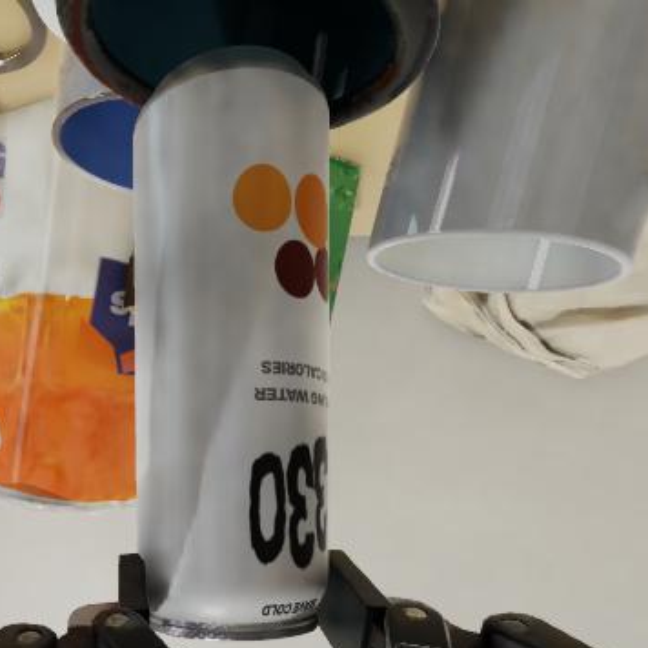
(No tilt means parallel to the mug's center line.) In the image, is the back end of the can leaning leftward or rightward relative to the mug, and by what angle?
Rightward, 11°
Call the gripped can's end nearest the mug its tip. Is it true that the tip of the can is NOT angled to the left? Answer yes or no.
no
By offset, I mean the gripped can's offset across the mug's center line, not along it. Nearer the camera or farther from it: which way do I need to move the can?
Farther from it.
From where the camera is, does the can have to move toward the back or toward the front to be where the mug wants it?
back
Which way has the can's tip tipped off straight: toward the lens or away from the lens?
Away from the lens, by 11°.
